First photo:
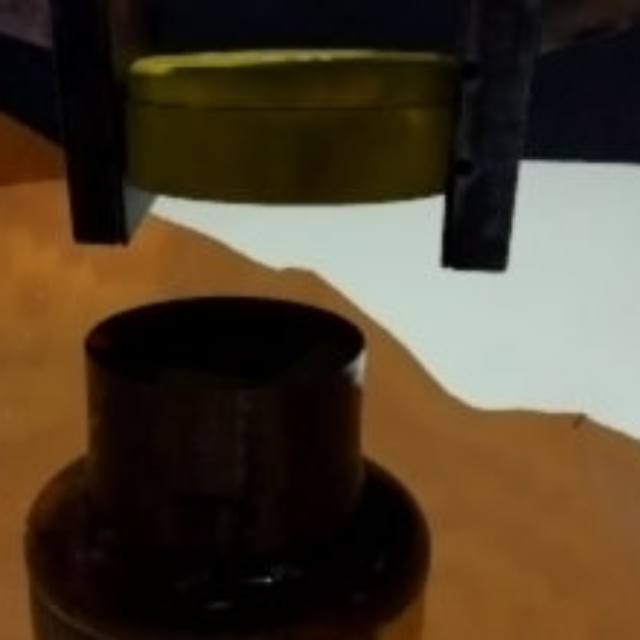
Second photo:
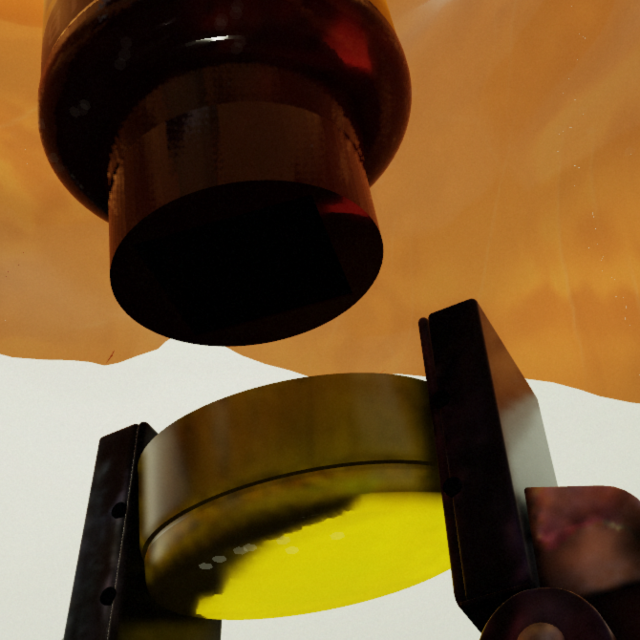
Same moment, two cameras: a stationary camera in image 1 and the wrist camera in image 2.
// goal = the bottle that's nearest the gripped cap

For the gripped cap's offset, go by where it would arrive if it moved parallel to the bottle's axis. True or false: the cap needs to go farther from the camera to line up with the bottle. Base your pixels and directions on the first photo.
False

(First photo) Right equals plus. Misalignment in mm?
7.6 mm

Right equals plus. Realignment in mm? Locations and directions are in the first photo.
-7.6 mm

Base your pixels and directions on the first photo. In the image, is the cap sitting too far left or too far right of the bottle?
Right

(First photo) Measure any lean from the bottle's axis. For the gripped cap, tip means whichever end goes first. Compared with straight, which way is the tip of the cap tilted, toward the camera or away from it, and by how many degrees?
Toward the camera, 5°

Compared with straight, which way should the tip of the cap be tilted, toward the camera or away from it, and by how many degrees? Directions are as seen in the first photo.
Away from the camera, 5°
